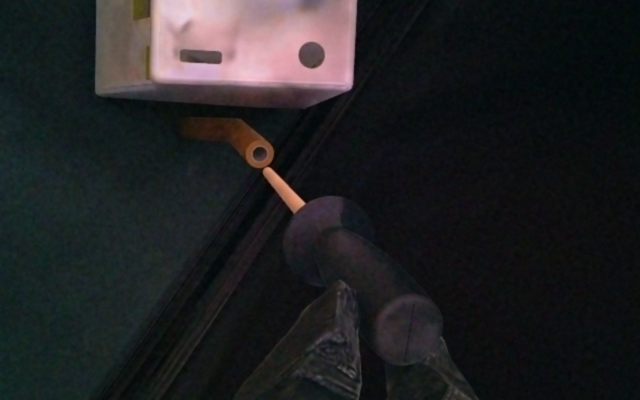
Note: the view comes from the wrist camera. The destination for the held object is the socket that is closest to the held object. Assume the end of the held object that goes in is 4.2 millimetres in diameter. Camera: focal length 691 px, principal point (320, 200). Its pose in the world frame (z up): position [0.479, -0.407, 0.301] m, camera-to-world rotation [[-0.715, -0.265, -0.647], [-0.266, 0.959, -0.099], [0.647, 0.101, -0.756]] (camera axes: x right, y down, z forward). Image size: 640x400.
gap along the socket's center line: 10.5 mm

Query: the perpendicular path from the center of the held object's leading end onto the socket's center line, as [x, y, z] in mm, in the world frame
[2.2, -3.7, 0.3]
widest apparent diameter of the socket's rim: 15 px
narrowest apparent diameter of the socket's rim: 14 px

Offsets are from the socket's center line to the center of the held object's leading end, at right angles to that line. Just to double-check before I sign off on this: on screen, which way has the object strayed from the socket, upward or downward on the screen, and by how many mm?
Downward, 4.3 mm

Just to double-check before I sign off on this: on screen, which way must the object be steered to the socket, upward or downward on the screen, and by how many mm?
Upward, 4.3 mm
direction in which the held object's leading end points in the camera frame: [-0.27, -0.26, 0.93]
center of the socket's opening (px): (259, 154)

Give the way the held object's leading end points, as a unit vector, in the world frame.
[-0.34, -0.27, -0.90]
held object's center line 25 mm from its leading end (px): (282, 188)
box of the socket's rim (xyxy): [252, 146, 267, 161]

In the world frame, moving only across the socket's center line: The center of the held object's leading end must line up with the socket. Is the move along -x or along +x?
+x

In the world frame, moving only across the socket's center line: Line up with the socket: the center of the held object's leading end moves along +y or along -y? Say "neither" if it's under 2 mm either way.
-y

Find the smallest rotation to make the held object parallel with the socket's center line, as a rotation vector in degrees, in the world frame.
[1, -1, 0]

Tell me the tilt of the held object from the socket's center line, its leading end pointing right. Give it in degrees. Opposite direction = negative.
1
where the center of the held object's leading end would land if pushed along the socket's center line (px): (261, 165)
